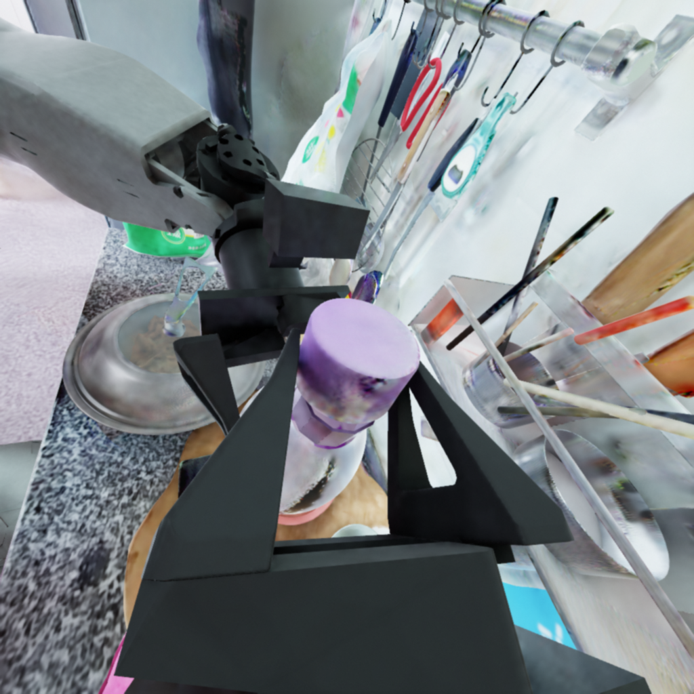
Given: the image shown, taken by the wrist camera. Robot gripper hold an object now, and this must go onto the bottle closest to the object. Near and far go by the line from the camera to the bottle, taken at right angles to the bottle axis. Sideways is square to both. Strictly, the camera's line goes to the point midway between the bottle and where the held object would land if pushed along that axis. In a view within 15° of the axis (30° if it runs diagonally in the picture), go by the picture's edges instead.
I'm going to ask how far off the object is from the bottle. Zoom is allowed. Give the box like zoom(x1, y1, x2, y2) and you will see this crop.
zoom(270, 300, 440, 470)
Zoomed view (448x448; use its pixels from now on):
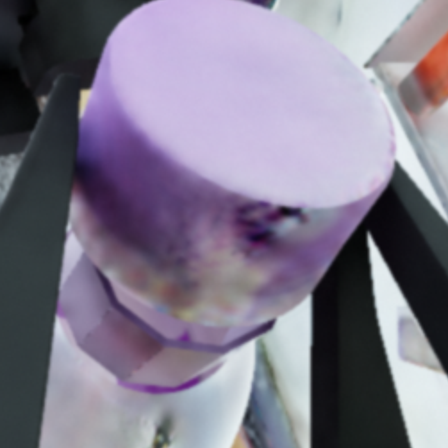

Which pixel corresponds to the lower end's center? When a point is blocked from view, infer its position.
x=200, y=199

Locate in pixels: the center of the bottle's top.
x=197, y=239

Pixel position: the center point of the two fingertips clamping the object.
x=208, y=117

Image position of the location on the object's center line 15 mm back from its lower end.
x=230, y=142

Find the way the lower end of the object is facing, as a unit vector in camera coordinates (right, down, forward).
[-0.32, 0.69, 0.65]

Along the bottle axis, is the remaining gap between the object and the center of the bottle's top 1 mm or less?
No

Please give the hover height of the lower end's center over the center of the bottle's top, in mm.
11 mm

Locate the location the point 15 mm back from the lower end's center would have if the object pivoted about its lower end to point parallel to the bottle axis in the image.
x=236, y=156

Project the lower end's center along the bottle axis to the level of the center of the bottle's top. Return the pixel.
x=178, y=226

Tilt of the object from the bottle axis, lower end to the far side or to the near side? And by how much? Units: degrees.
Near side, 6°

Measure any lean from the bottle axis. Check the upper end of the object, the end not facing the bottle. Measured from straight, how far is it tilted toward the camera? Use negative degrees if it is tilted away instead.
-6°

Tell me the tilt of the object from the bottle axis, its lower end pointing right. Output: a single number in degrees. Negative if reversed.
9

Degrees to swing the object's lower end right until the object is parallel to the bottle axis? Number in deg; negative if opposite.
-9
